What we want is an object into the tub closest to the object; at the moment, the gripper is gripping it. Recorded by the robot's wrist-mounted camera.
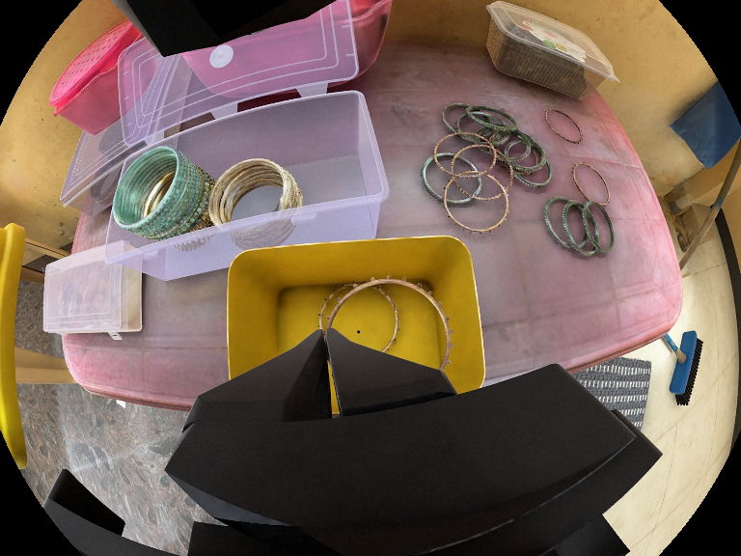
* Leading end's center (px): [387, 341]
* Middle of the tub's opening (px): [349, 324]
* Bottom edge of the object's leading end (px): [387, 405]
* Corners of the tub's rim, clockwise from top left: [232, 254], [465, 236], [484, 394], [233, 407]
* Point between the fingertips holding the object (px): [326, 341]
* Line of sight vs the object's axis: 5.3 degrees
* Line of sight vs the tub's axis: 6.3 degrees
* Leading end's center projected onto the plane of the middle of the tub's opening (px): [386, 342]
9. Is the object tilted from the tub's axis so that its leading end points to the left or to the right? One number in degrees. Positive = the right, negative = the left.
3.6
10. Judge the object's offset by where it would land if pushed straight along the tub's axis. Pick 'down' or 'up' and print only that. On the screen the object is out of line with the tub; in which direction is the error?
down
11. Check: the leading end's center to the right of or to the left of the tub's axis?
Right
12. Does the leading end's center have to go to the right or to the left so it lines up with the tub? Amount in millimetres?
Left, 17.3 mm
